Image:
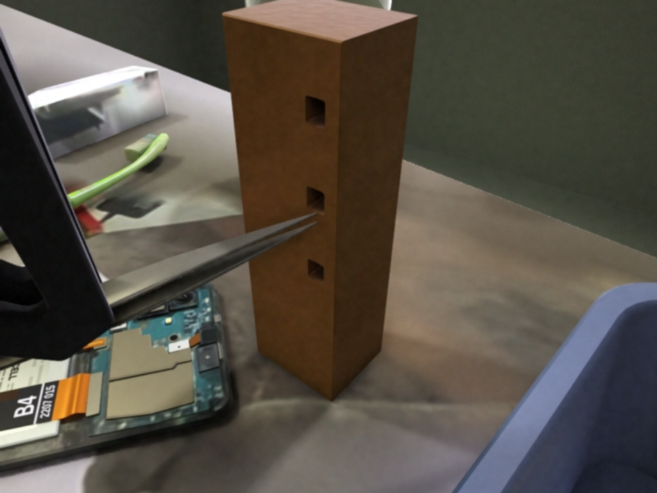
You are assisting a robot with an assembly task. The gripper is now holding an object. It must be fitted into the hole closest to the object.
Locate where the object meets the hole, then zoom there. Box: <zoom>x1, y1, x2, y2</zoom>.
<zoom>210, 160, 360, 310</zoom>
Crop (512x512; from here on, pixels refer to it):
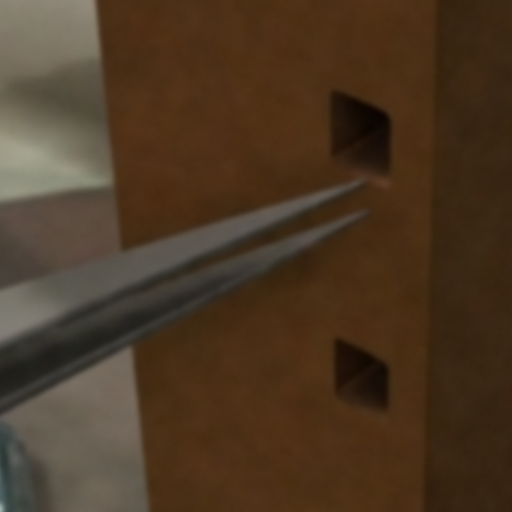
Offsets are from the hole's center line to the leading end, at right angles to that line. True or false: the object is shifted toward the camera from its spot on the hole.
False
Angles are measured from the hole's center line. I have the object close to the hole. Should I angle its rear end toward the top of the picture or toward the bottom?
Bottom
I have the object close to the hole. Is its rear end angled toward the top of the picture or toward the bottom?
Top
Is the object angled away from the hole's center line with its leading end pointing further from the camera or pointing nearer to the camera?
nearer
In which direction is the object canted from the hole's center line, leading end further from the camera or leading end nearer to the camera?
nearer
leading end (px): (366, 197)
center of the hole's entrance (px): (360, 139)
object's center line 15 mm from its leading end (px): (195, 269)
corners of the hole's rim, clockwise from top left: (329, 86), (391, 113), (390, 191), (331, 164)
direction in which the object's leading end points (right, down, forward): [0.87, -0.38, 0.32]
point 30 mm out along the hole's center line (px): (73, 319)
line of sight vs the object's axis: 71°
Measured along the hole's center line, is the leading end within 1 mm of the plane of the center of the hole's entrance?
yes
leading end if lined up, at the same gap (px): (355, 142)
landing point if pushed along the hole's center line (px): (371, 194)
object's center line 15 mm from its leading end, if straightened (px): (235, 283)
